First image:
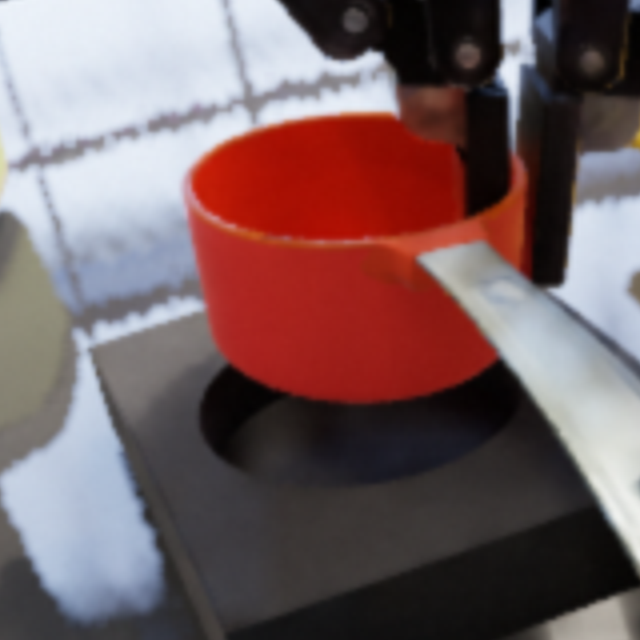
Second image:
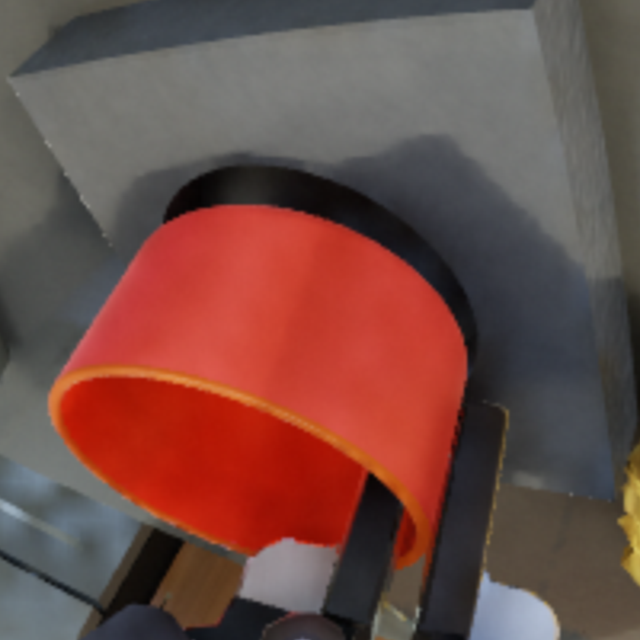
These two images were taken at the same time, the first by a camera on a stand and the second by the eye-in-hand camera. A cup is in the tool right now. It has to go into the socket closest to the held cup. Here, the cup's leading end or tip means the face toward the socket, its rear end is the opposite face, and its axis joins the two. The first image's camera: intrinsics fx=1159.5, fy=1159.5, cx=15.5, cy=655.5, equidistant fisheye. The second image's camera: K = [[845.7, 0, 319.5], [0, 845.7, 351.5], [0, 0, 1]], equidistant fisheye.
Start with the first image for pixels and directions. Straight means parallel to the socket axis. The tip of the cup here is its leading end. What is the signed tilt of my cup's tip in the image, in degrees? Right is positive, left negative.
-5.8°
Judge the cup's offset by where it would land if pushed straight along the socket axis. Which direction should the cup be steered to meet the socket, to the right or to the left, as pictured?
It should be steered to the left.
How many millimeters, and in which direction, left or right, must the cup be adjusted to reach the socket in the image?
3 mm, left
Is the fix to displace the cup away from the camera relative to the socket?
No
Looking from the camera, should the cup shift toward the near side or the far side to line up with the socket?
Near side
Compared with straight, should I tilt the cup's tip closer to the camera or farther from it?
Closer to the camera.
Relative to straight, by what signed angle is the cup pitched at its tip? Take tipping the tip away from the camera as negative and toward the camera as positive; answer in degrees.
-2.1°
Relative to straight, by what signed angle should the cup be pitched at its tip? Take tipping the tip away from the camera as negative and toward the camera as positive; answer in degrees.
+2.1°
